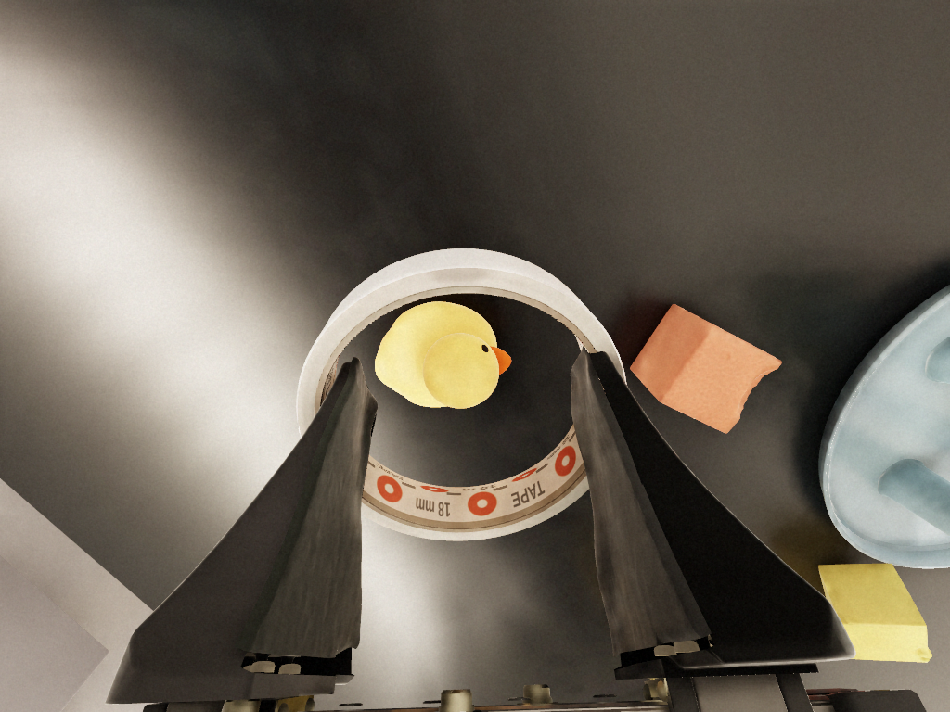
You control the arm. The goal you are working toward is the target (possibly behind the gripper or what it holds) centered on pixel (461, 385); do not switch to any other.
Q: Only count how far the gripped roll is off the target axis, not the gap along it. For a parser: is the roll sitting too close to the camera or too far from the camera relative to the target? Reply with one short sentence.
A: It is too close to the camera.
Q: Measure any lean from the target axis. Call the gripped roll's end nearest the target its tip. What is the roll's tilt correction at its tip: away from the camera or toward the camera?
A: The tip needs 6° away from the camera.
